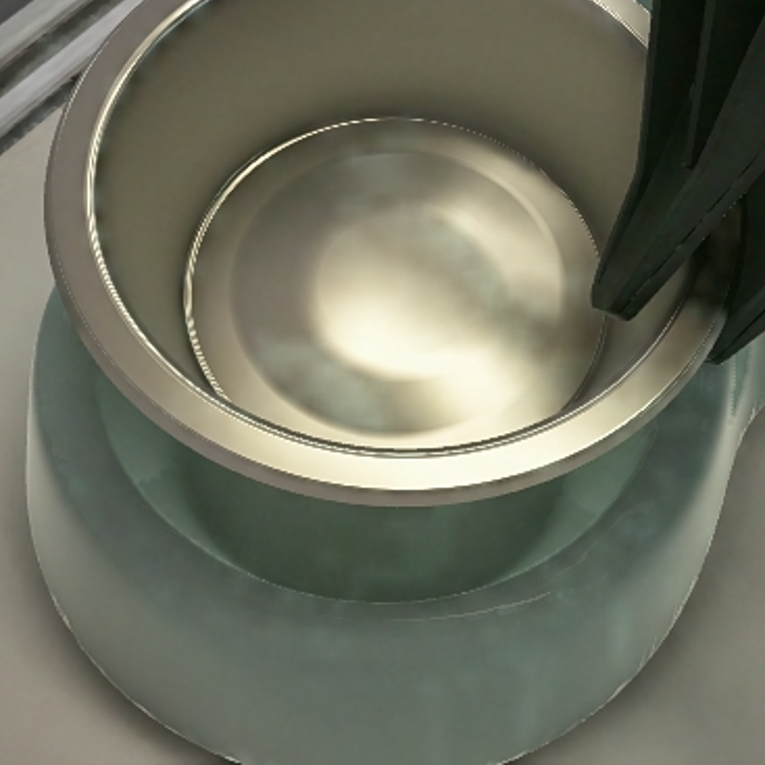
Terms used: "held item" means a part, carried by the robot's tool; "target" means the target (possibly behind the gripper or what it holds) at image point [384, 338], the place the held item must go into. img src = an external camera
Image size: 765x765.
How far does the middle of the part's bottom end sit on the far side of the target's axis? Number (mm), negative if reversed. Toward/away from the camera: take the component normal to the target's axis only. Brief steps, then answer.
Leading end at [400, 287], target at [384, 338]
Gap along the axis ≈ 7.9 mm
Pushed straight in, it lands at [398, 309]
Its miss has a component of 30.5 px away from the camera
Scale that way ≈ 3.68 px/mm
Offset = 30.5 / 3.68 = 8.3 mm
Final answer: 8.3
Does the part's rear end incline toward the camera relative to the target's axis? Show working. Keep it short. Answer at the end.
Leading end at [400, 287]
30 mm back along its center line: [403, 211]
If it were straight, that would be at [408, 196]
The difference has a component of 14.7 px toward the camera
At about 3.82 px/mm, that's 14.7 / 3.82 = 3.8 mm
Its rear end leans asin(3.8 / 30) = 7° that way, so its leading end points away from the camera
Final answer: yes
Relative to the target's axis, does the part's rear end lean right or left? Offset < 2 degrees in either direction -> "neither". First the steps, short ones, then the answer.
Leading end at [400, 287]
30 mm back along its center line: [403, 211]
If it were straight, that would be at [408, 196]
The difference has a component of 3.3 px left
At about 5.05 px/mm, that's 3.3 / 5.05 = 0.7 mm
Its rear end leans asin(0.7 / 30) = 1° that way, so its leading end points right
Final answer: neither
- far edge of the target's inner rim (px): [401, 129]
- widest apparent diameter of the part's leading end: 436 px
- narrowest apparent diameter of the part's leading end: 377 px
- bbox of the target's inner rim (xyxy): [89, 129, 663, 600]
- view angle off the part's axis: 30 degrees
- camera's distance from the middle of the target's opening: 30.6 cm
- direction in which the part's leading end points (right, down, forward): [-0.10, 0.47, 0.88]
